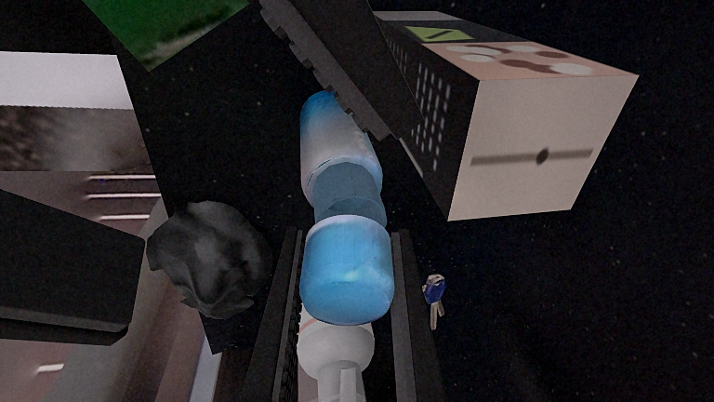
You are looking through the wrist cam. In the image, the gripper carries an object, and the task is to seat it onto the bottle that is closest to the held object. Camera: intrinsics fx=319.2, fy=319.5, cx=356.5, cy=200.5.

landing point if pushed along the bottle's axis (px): [346, 237]
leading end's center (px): [348, 244]
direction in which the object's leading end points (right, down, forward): [0.00, -0.67, 0.74]
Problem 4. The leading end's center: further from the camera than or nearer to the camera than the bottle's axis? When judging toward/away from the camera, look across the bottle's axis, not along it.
further
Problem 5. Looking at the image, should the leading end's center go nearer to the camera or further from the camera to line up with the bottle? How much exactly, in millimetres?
nearer, 7.1 mm
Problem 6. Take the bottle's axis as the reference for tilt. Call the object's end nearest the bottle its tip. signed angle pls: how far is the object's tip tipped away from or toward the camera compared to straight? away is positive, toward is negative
-5°
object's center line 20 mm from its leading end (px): [347, 282]
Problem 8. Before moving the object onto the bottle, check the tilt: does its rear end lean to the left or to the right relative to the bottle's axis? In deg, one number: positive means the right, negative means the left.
-9
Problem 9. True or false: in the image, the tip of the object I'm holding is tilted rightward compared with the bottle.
True
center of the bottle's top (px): [351, 224]
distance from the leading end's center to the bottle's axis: 7.9 mm
